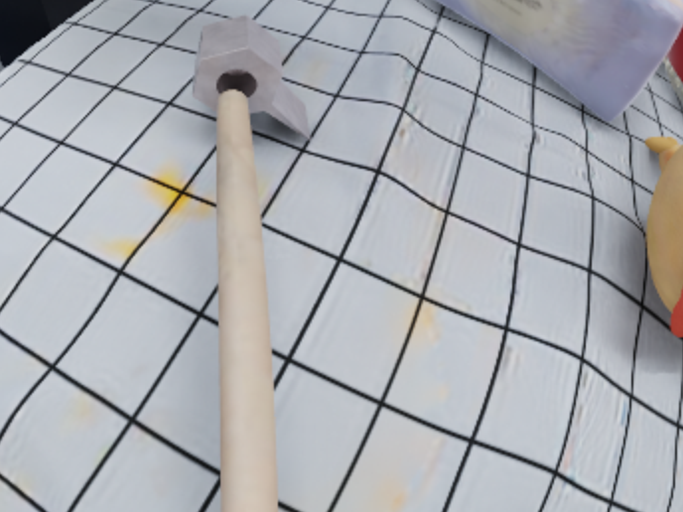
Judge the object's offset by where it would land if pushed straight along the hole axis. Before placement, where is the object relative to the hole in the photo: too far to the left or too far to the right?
It's too far to the left.

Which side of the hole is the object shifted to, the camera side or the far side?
The camera side, 4.1 mm.

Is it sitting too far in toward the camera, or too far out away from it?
Too far in toward the camera
